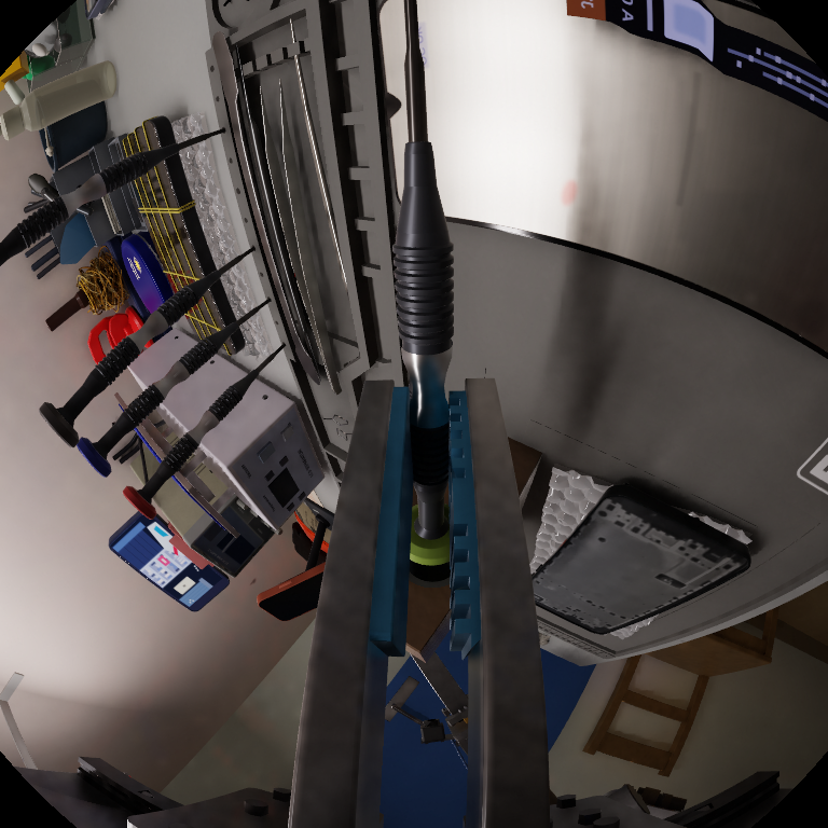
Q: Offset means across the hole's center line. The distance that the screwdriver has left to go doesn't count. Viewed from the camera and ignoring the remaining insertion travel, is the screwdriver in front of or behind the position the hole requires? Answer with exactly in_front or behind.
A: in_front

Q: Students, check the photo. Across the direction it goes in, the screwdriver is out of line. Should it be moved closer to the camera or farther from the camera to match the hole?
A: Farther

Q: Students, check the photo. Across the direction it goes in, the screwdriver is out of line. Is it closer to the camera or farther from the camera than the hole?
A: Closer

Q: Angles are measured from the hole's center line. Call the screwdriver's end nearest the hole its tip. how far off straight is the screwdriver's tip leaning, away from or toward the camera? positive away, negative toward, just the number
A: -11.2°
